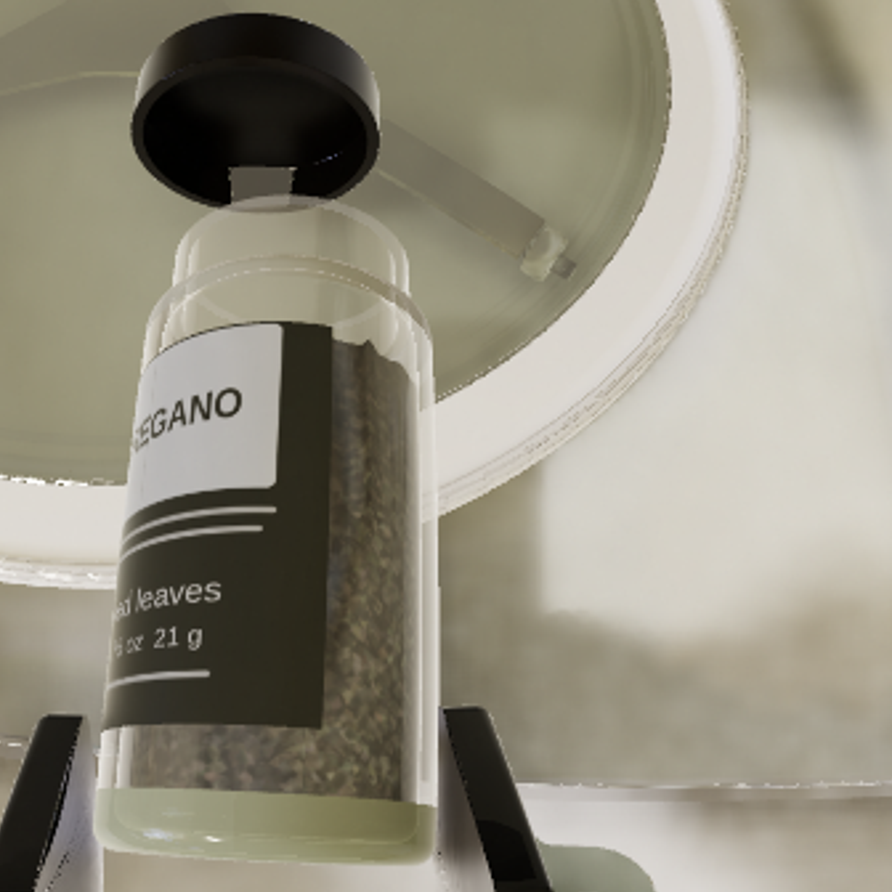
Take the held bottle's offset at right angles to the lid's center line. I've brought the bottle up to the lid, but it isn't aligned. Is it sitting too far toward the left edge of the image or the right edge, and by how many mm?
The right edge, 7.5 mm

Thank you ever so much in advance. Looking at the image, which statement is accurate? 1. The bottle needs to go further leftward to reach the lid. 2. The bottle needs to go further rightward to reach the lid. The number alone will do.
1

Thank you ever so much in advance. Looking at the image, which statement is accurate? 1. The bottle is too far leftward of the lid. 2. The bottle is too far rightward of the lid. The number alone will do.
2

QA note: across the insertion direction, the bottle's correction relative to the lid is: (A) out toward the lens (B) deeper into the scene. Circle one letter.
B

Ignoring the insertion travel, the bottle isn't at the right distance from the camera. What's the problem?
It's too close to the camera.

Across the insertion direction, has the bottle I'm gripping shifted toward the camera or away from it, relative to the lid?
It has shifted toward the camera.

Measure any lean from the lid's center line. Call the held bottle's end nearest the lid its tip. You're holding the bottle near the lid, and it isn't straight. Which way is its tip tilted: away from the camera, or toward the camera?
away

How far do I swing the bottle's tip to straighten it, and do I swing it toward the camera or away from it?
5°, toward the camera
